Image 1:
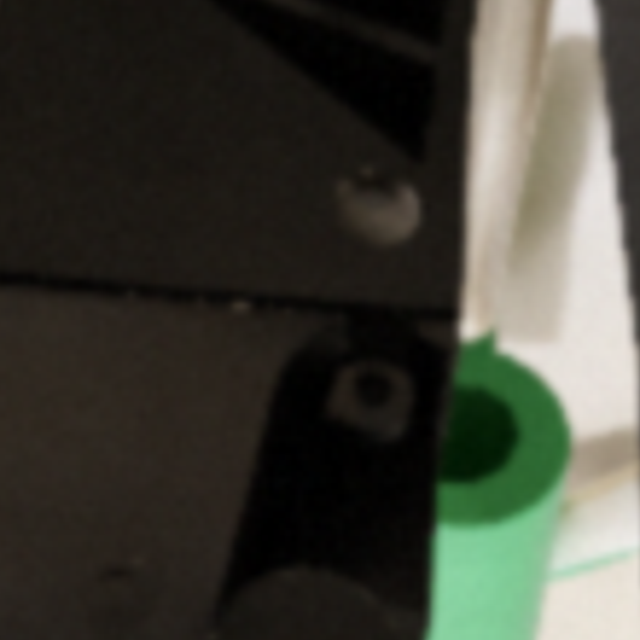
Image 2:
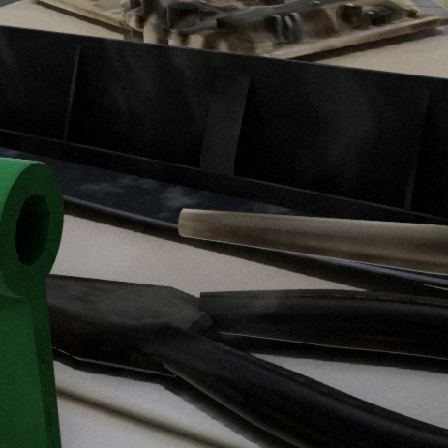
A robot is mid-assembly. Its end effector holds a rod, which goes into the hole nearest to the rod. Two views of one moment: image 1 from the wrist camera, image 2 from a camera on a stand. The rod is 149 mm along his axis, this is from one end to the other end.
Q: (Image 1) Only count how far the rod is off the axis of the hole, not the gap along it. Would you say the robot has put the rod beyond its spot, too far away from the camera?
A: No
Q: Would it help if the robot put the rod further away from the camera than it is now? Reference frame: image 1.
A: Yes
